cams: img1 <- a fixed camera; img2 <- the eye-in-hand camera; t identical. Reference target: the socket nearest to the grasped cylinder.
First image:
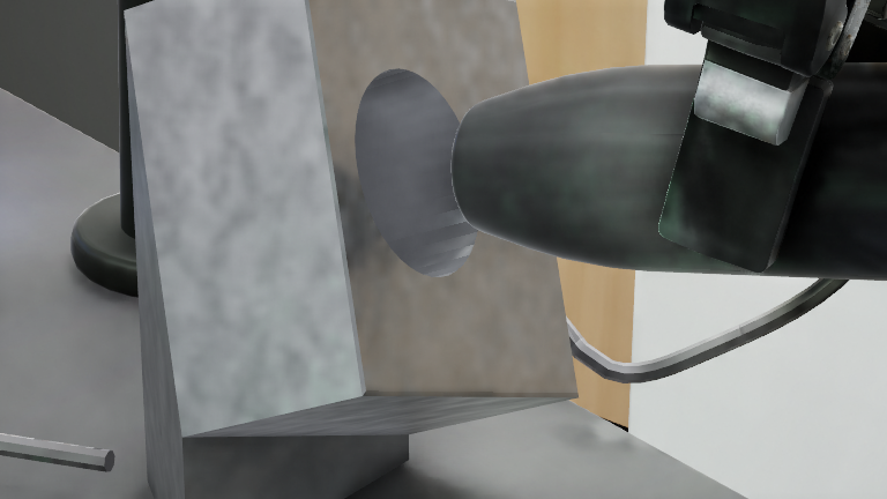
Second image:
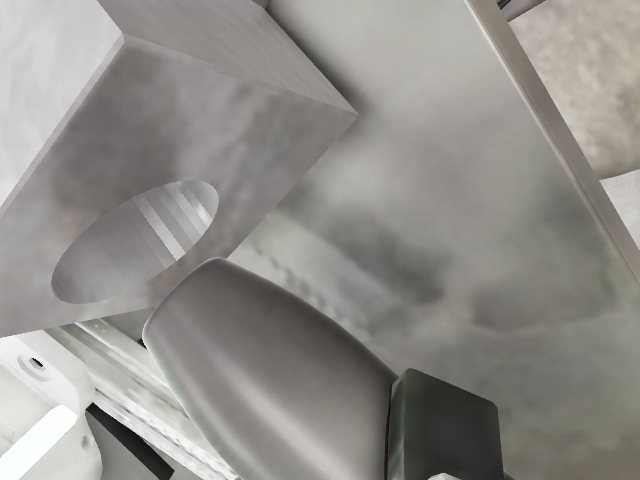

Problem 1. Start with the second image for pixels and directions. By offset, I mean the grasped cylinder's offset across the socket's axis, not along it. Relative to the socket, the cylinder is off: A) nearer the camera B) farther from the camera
B

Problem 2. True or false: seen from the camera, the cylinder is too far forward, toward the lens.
False

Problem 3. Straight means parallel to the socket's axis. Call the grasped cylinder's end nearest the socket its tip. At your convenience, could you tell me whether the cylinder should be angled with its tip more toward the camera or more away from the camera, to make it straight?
Away

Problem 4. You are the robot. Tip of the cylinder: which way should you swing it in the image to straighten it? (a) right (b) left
a

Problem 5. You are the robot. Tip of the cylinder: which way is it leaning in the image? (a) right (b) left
b

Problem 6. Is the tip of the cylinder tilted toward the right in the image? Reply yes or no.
no
